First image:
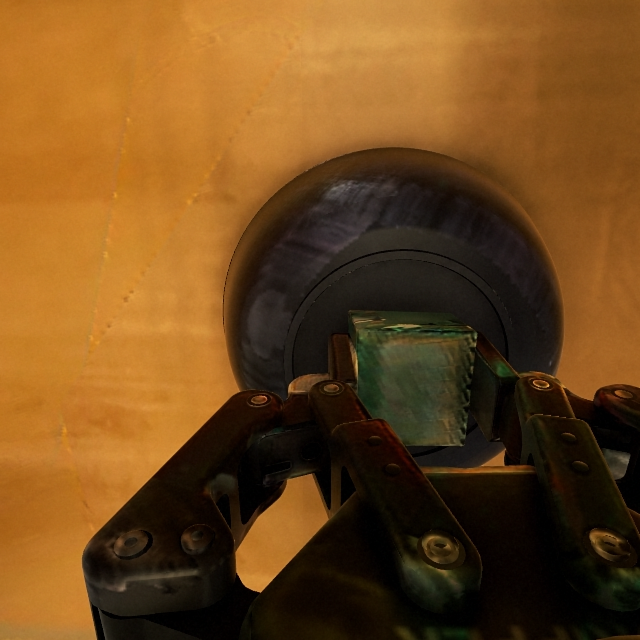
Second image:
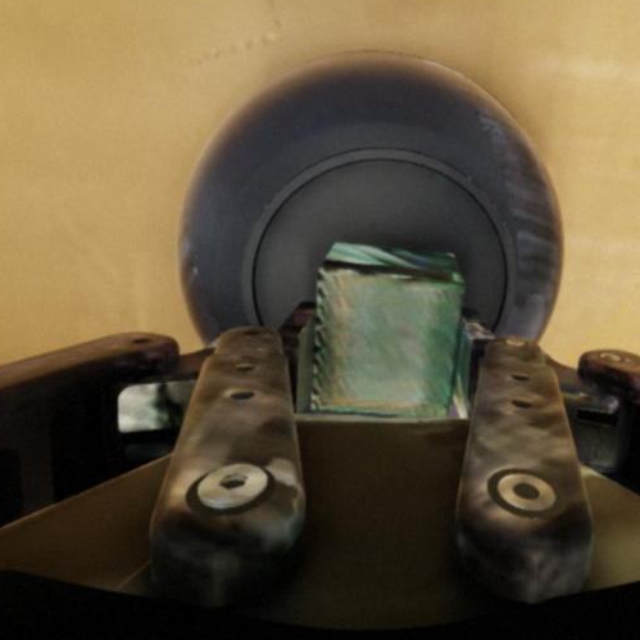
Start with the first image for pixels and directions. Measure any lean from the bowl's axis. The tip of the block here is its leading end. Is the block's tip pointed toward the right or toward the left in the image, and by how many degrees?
Toward the left, 5°
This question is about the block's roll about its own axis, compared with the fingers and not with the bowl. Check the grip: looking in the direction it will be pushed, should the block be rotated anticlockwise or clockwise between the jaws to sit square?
It should be rotated anticlockwise between the jaws.
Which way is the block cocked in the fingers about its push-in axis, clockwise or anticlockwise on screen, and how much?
clockwise, 2°
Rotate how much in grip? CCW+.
+2°
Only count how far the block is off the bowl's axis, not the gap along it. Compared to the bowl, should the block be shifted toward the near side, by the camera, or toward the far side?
Toward the far side, 5 mm.
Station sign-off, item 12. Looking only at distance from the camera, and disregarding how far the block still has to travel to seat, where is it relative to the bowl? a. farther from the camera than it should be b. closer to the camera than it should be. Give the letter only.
b
